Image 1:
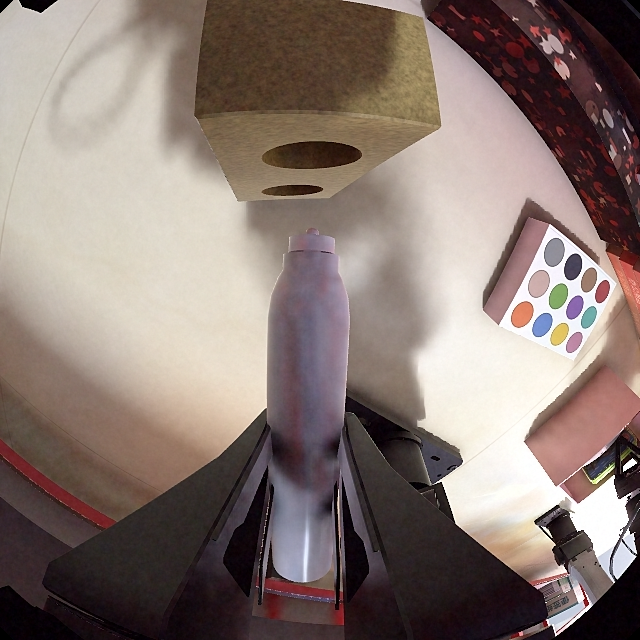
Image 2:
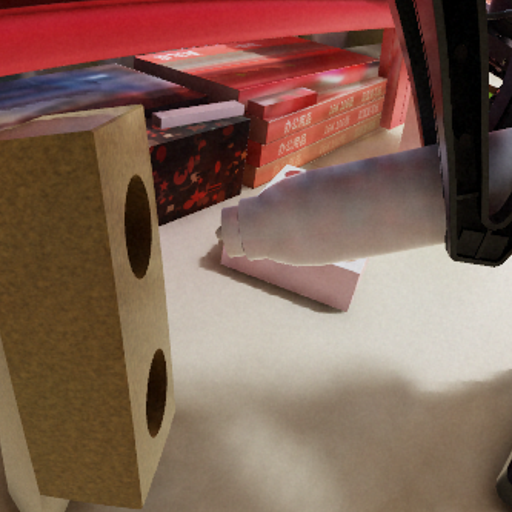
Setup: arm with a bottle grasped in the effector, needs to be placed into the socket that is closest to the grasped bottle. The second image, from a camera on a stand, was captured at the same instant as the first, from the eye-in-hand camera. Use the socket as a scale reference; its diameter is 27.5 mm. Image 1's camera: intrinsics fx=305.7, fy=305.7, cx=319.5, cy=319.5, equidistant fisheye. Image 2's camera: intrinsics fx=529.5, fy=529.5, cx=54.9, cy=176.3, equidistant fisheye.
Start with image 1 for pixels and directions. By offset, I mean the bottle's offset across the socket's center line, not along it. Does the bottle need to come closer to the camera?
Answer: Yes.
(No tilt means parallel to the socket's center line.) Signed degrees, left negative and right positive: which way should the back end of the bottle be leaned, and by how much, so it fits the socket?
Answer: +4°
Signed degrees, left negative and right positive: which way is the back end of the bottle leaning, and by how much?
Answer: -4°
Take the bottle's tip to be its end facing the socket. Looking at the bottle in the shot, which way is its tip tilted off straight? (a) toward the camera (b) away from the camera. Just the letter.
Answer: b
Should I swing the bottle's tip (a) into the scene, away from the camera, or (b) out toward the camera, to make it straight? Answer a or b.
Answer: b
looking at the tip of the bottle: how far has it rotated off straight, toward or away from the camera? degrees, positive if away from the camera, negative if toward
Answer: +9°
